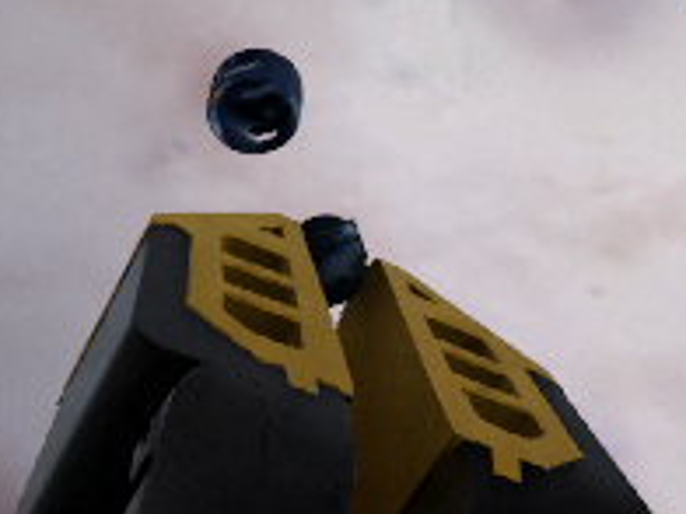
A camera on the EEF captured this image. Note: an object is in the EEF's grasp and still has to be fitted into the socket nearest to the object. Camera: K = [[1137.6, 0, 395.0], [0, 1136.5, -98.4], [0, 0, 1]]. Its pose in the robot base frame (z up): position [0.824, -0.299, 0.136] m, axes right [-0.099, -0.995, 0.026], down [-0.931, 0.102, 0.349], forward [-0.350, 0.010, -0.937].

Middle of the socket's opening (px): (253, 116)
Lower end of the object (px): (324, 250)
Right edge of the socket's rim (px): (292, 119)
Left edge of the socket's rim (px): (214, 112)
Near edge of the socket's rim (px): (256, 81)
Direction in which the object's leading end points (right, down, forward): [-0.12, -0.17, 0.98]
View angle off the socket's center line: 32 degrees
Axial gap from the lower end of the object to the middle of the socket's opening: 11.1 mm
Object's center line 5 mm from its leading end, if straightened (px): (323, 269)
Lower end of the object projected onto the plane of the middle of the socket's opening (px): (326, 210)

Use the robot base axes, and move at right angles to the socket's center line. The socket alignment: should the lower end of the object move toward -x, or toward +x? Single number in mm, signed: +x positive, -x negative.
20.6

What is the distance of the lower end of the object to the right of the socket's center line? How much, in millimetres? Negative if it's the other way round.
14.5

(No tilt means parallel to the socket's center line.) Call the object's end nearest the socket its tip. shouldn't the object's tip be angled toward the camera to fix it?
yes

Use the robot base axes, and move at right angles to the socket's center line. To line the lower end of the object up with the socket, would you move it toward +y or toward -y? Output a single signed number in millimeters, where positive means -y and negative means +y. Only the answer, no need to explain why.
-10.2

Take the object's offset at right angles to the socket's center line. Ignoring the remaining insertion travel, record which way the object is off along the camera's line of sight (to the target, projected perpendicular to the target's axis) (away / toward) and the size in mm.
Away, 17.9 mm

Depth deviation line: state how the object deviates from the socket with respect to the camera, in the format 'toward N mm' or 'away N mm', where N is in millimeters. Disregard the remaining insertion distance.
away 17.9 mm

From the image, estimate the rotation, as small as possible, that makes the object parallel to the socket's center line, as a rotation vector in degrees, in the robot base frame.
[-6, -10, 0]

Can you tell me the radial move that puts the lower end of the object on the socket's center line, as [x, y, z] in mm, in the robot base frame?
[20.6, 10.2, 0.0]
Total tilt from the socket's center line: 12 degrees
